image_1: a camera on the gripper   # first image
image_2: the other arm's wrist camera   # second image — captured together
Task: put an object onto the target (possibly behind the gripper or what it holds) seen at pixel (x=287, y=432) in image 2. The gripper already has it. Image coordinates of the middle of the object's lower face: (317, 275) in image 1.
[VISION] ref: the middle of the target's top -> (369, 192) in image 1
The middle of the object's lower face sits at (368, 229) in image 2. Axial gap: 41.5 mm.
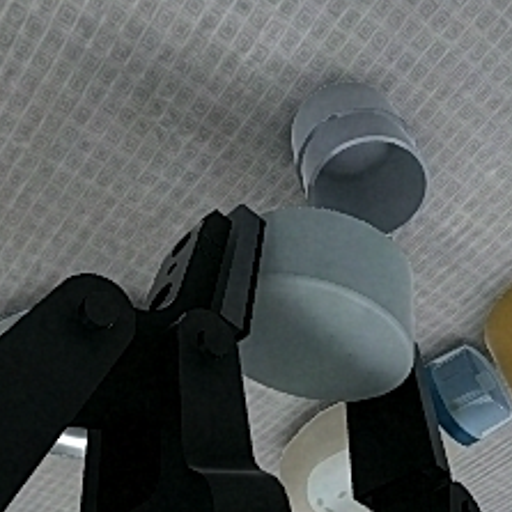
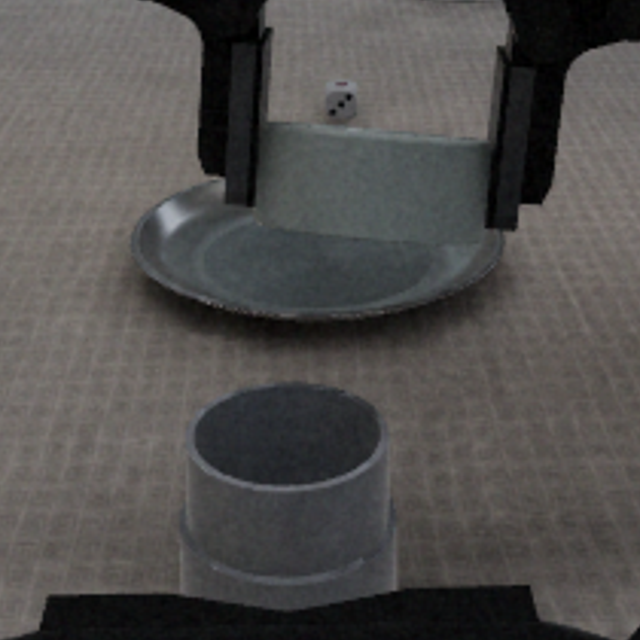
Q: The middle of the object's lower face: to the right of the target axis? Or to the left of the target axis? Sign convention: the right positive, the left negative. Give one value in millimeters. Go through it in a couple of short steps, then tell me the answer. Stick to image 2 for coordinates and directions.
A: Leading end at (368, 229), target at (287, 432)
Gap along the axis ≈ 41.5 mm
Pushed straight on, it lands at (367, 396)
Its miss has a component of 80.5 px to the right
Scale that way ≈ 4.42 px/mm
Offset = 80.5 / 4.42 = 18.2 mm
Answer: 18.2
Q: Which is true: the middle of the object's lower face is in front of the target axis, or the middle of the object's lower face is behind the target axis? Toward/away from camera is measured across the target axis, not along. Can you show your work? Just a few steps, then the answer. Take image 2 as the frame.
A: Image 2: leading end at (368, 229), target at (287, 432)
Image 1: leading end at (317, 275), target at (369, 192)
Let g be the gap along the axis, d the offset away from image 2's camera, and s the offset to the right in image 2
s ≈ 18.2 mm
In image 2 it looks 43.2 mm out along the axis: 0.86 g + 0.52 d - 0.02 s = 43.2
In image 1 it looks -21.8 mm across the axis (right is positive): -0.9 d - 0.44 s = -21.8
Solving: g = 41.4 mm, d = 15.3 mm
Answer: behind
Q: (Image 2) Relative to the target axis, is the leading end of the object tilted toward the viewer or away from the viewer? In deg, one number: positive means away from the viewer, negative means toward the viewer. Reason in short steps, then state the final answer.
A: If it were straight, the object would be seen about 67° from end-on
It's seen about 85° from end-on
Its tail end leans 85 - 67 = 18° away from the viewer, so its leading end points toward the viewer
Answer: -18
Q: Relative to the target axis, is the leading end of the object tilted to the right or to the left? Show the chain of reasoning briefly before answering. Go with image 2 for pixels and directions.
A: Leading end at (368, 229)
20 mm back along its center line: (375, 140)
If it were straight, that would be at (368, 145)
The difference has a component of 8.2 px to the right
At about 4.51 px/mm, that's 8.2 / 4.51 = 1.8 mm
Its tail end leans asin(1.8 / 20) = 5° that way, so its leading end points to the left
Answer: left
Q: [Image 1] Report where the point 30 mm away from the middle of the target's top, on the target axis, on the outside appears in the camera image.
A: (391, 245)
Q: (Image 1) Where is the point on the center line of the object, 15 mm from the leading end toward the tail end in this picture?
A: (307, 322)
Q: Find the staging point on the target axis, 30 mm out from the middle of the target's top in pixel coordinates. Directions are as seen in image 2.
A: (285, 308)
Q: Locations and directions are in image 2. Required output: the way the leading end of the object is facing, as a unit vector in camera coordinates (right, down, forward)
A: [-0.09, 1.00, -0.04]
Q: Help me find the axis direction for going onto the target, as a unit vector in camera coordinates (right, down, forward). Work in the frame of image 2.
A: [0.01, 0.96, 0.27]
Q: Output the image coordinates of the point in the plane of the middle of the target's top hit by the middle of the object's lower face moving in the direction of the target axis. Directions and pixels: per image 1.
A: (303, 194)
